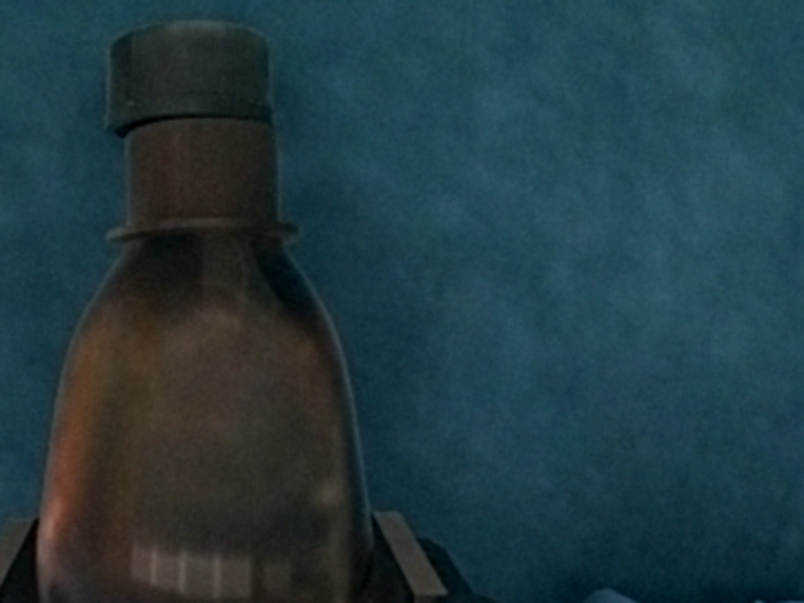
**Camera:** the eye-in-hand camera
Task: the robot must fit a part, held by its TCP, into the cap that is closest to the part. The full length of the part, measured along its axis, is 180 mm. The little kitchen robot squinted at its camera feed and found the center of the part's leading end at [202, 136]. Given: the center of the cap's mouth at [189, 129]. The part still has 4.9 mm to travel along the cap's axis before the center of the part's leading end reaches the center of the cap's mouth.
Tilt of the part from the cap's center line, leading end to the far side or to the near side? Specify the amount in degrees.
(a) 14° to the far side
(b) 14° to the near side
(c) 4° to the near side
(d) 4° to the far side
d
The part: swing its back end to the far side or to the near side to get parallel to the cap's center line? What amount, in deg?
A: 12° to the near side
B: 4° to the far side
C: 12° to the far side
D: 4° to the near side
B
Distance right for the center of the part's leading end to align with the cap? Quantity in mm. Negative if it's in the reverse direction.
-2.2
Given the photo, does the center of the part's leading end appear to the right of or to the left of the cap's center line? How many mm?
2.2 mm right
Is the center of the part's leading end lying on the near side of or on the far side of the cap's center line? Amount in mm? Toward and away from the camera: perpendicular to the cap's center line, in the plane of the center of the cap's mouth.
Unclear from this view: somewhere between 26.0 mm to the near side and 15.0 mm to the near side. A closer look or another angle would help.
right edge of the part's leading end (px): [278, 136]
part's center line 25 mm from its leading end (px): [203, 279]
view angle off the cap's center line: 79°
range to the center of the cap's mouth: 16.4 cm
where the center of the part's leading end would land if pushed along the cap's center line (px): [201, 109]
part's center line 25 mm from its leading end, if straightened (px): [204, 280]
